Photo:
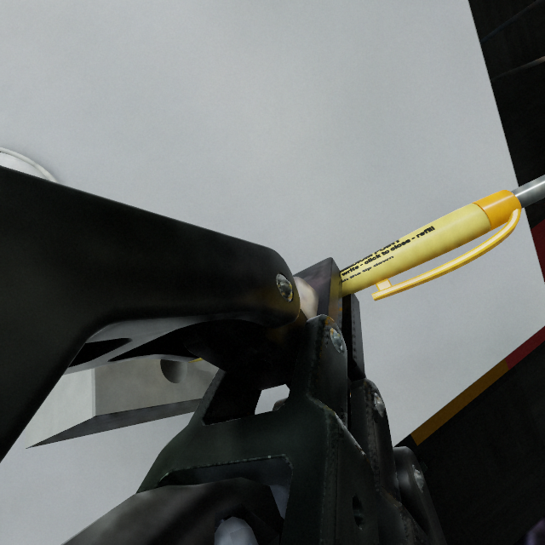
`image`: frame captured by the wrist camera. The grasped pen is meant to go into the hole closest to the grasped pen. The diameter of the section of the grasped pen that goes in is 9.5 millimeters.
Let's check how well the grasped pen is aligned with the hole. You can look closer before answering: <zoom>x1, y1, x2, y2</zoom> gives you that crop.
<zoom>130, 330, 230, 430</zoom>
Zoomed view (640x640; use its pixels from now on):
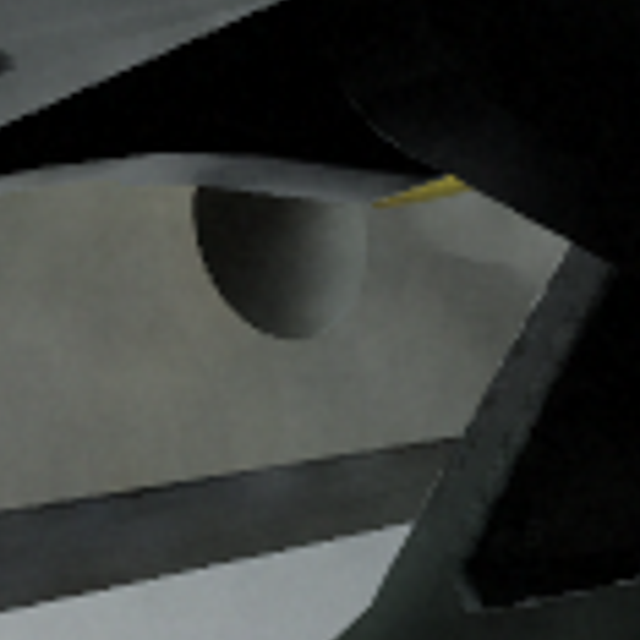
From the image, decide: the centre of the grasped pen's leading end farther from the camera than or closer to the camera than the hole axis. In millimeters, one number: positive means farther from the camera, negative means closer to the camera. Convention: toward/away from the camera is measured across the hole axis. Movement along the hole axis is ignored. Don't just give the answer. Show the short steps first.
Leading end at (377, 180), hole at (284, 225)
Gap along the axis ≈ 4.8 mm
Pushed straight in, it lands at (325, 205)
Its miss has a component of 45.8 px farther from the camera
Scale that way ≈ 10.74 px/mm
Offset = 45.8 / 10.74 = 4.3 mm
Answer: 4.3
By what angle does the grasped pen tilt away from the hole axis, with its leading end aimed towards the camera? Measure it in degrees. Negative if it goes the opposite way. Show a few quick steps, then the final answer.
If it were straight, the grasped pen would be seen about 50° from end-on
It's seen about 49° from end-on
Its back end leans 50 - 49 = 1° closer to the camera, so its leading end points farther from the camera
Answer: -1
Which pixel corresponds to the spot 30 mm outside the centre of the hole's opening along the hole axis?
(638, 53)
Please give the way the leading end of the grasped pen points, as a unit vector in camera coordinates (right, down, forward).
[-0.83, 0.46, 0.32]
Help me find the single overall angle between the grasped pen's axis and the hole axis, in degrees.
1°
